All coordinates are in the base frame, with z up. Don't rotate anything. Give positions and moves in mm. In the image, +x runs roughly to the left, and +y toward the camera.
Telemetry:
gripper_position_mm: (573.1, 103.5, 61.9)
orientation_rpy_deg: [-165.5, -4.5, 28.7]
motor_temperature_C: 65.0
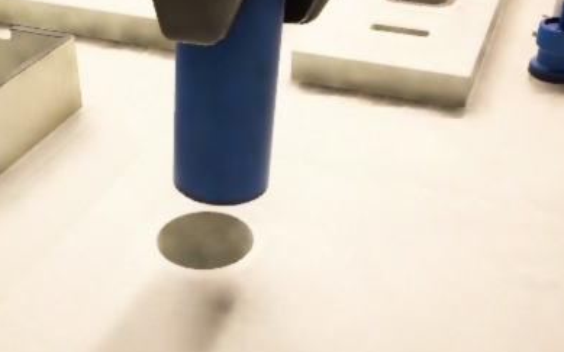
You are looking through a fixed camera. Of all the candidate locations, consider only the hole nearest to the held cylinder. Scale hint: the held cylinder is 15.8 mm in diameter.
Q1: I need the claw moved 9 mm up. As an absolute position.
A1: (573.1, 103.5, 70.9)
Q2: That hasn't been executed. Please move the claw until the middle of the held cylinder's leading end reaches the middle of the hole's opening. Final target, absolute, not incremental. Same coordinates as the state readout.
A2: (575.5, 99.2, 47.6)
